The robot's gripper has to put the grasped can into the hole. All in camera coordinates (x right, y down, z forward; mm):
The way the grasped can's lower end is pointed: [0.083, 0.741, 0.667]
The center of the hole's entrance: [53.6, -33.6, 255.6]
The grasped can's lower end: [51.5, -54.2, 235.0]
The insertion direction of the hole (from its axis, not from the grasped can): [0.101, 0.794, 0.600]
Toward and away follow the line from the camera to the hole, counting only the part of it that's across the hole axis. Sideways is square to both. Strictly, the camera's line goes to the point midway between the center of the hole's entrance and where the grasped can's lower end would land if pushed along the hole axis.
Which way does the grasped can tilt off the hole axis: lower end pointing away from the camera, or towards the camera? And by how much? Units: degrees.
away, 5°

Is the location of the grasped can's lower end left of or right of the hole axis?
right

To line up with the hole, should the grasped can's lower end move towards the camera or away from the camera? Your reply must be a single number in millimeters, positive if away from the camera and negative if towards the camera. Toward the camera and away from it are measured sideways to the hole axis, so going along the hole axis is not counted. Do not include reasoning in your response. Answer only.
+4

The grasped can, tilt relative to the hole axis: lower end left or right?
left
